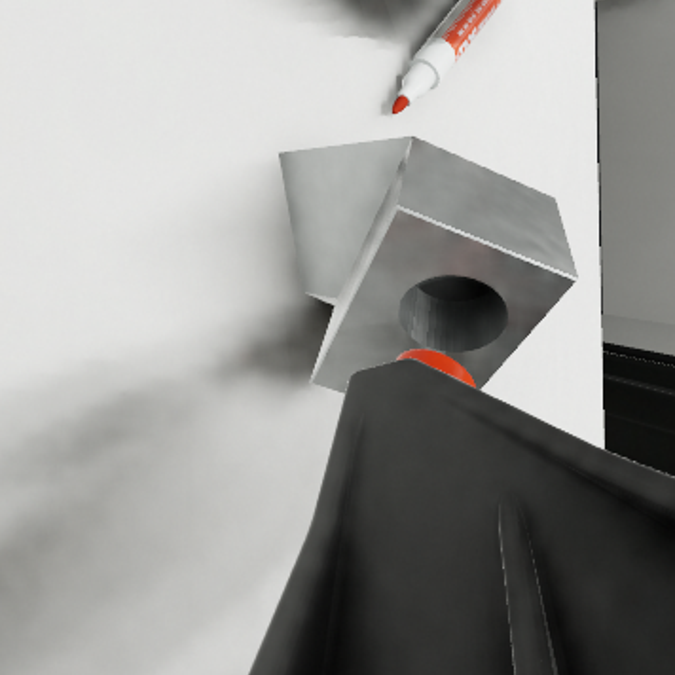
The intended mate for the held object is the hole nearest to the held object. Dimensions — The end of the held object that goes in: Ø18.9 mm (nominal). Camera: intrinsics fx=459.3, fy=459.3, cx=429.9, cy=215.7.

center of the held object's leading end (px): [435, 379]
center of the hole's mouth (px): [452, 316]
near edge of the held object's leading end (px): [436, 350]
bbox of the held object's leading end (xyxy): [395, 347, 477, 408]
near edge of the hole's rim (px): [455, 275]
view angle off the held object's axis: 57°
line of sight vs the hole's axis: 47°
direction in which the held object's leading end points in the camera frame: [0.36, -0.53, 0.77]
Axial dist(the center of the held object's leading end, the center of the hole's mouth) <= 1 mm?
no
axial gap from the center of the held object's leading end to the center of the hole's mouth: 17.8 mm
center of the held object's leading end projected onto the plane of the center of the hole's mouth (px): [440, 311]
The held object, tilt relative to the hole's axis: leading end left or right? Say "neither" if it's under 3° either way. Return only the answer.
right
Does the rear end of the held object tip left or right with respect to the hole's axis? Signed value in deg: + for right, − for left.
-17
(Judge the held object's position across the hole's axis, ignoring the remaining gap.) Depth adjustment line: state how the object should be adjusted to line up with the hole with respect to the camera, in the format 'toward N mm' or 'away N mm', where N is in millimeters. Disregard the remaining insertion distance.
away 1.3 mm
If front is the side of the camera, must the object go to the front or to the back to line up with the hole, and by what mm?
To the back, 1.3 mm.
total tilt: 17°
